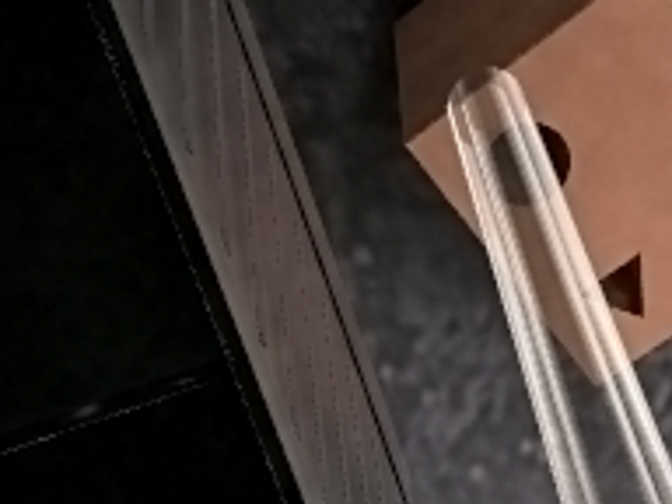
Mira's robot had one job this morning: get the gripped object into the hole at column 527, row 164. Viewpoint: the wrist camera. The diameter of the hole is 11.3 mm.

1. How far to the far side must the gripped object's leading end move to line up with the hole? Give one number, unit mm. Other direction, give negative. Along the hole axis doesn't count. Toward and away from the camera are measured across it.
+9.1
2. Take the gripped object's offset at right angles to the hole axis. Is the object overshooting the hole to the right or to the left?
left
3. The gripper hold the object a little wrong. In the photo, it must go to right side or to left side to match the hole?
Right side
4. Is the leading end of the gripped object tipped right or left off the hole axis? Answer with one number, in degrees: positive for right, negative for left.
-3
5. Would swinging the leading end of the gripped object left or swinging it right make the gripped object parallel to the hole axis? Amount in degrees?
3° right
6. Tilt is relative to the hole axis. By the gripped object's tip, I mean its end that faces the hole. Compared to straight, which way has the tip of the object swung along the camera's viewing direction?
Away from the camera
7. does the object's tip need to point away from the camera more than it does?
no
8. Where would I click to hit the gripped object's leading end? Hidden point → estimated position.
(486, 107)
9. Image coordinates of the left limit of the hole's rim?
(484, 173)
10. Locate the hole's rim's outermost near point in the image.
(521, 123)
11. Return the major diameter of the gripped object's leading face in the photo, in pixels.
82
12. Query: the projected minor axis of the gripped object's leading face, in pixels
76
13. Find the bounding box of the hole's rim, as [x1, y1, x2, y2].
[484, 122, 570, 205]
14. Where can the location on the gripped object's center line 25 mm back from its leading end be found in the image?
(505, 164)
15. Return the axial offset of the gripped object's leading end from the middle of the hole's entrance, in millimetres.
0.8
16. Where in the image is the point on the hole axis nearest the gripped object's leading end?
(527, 167)
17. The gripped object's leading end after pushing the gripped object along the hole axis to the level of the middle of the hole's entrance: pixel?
(485, 105)
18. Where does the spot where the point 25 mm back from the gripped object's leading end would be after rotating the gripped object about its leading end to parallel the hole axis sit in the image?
(498, 191)
